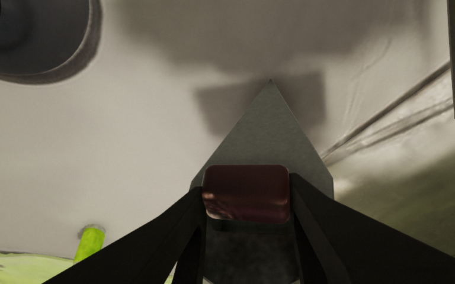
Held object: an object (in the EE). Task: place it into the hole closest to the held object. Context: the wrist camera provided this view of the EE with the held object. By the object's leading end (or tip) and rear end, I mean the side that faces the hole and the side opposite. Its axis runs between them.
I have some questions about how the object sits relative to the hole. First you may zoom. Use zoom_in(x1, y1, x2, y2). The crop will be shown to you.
zoom_in(170, 94, 360, 284)
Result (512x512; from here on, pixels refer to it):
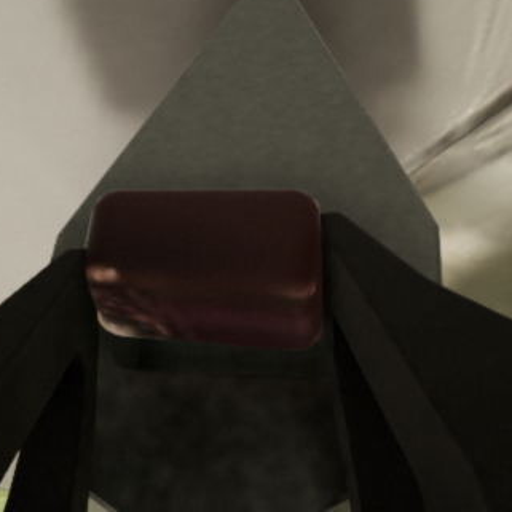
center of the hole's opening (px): (225, 325)
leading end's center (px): (213, 301)
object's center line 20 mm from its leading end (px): (184, 241)
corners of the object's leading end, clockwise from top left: (120, 253), (323, 261), (316, 355), (104, 341)
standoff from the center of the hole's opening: 4 mm
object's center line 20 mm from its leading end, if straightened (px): (183, 218)
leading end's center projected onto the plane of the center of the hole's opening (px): (218, 315)
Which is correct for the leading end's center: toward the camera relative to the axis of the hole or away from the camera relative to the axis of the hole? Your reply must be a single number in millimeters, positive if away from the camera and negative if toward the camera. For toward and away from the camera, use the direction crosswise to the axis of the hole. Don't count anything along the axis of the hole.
2
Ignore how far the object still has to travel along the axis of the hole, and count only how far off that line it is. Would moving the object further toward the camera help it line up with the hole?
Yes
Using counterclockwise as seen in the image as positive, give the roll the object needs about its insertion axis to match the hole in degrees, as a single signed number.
2
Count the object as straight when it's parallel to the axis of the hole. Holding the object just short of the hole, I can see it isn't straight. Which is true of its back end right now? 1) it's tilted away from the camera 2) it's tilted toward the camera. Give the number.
2
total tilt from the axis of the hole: 10°
